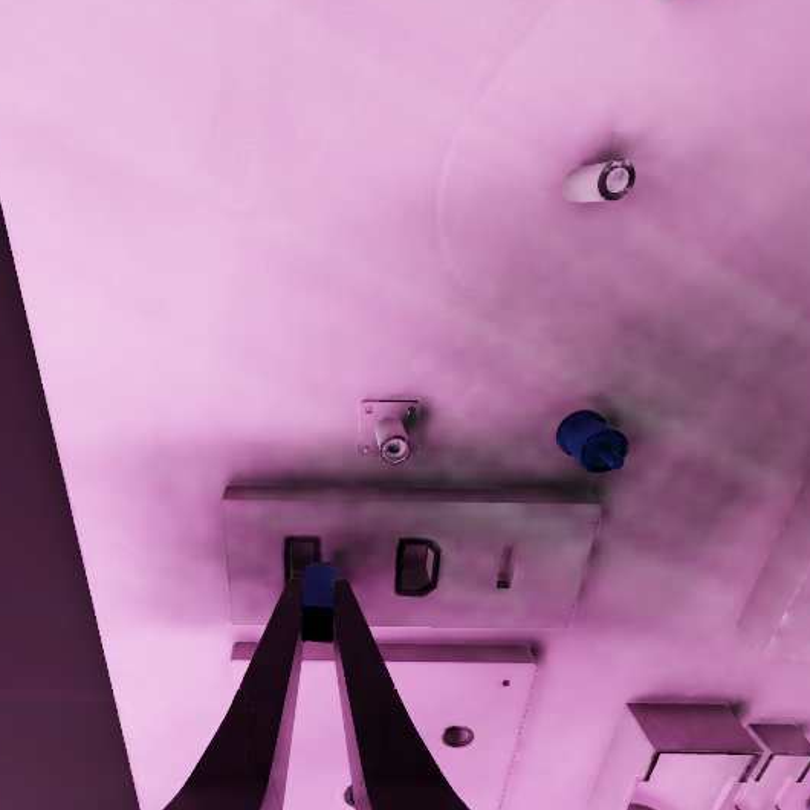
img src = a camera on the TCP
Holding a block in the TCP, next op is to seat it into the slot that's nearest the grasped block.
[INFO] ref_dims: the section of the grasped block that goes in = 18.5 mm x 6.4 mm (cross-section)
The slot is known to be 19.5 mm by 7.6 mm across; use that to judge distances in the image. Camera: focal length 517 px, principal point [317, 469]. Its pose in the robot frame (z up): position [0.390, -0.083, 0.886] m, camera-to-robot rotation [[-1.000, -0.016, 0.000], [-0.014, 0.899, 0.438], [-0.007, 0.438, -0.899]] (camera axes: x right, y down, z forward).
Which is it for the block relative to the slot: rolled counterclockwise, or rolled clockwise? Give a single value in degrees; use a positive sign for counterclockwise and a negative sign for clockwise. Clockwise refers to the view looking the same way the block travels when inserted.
-4
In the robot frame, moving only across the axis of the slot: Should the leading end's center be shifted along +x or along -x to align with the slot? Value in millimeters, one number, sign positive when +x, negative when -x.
5
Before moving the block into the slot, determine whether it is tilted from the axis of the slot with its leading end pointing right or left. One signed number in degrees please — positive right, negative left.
1
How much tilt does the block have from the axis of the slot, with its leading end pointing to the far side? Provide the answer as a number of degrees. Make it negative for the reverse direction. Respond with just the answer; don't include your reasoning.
20
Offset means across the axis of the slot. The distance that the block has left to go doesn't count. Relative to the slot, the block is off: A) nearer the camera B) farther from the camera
B
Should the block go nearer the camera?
Yes
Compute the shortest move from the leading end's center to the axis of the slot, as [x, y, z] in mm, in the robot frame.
[5.5, -3.9, 0.0]
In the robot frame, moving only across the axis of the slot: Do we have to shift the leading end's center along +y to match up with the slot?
No
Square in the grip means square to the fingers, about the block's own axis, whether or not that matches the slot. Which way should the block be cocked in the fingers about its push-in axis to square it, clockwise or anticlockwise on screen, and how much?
anticlockwise, 5°
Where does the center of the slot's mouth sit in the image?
[302, 566]
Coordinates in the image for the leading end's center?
[319, 590]
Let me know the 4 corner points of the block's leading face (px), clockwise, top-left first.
[311, 561], [331, 562], [326, 619], [306, 617]
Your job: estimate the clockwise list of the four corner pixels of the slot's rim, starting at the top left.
[290, 541], [314, 541], [314, 591], [291, 590]
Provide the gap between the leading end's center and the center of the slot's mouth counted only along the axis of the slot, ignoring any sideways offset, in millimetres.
7 mm
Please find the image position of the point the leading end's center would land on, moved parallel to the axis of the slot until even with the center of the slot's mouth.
[319, 576]
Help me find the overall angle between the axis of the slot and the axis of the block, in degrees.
20°
